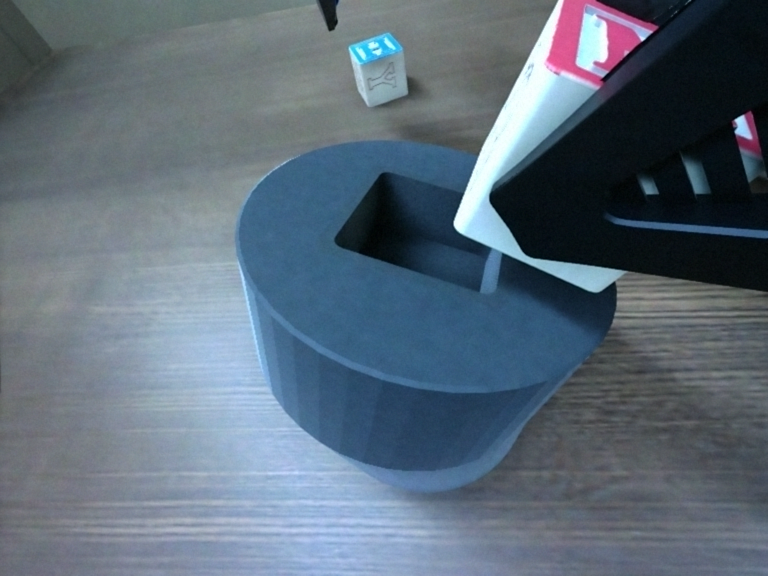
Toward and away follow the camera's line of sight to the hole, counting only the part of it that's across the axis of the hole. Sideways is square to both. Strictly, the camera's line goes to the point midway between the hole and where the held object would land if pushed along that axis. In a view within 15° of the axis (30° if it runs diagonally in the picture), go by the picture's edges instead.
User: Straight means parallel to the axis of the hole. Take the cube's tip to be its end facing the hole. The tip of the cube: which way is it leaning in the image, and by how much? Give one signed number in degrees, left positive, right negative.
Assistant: 9°
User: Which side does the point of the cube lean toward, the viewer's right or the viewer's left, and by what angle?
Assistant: The viewer's left, 9°
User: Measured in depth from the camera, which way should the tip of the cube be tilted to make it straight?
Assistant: Toward the camera
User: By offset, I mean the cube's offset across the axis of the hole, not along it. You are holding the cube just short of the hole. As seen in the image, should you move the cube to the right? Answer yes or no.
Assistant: No
